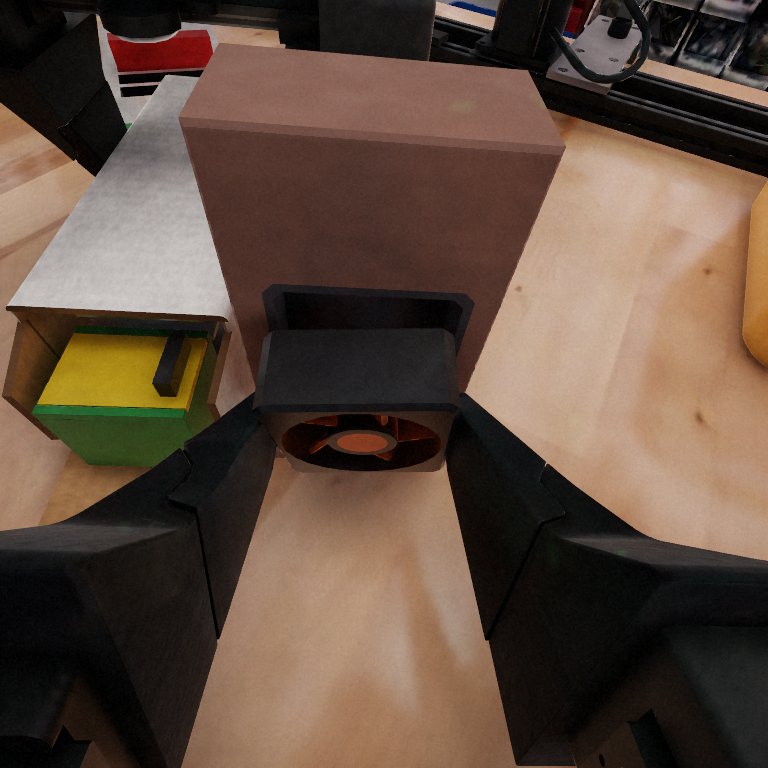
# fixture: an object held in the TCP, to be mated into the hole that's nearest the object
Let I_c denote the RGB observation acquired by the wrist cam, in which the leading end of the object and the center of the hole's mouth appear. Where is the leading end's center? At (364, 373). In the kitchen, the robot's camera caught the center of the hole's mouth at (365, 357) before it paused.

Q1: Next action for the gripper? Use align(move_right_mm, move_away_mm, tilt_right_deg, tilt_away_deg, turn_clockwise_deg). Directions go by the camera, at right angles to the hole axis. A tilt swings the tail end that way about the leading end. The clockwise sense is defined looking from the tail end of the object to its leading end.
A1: align(0.3, -0.6, 1, -7, 6)

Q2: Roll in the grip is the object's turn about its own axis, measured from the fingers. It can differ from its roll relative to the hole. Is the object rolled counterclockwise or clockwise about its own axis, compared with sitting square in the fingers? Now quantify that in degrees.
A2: Counterclockwise, 7°

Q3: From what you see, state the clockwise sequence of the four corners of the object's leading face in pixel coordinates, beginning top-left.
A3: (261, 327), (455, 324), (439, 408), (299, 409)

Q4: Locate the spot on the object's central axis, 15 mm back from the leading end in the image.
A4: (362, 427)

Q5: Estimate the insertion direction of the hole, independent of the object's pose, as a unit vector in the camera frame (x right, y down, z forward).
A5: [-0.01, -0.82, 0.58]

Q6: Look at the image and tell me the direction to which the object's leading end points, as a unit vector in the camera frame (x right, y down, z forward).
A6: [0.00, -0.88, 0.48]

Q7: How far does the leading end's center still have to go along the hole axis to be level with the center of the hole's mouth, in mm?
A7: 5.1 mm

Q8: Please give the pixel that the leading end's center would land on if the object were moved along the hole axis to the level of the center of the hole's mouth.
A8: (364, 358)

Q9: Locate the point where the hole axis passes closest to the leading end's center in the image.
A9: (365, 372)
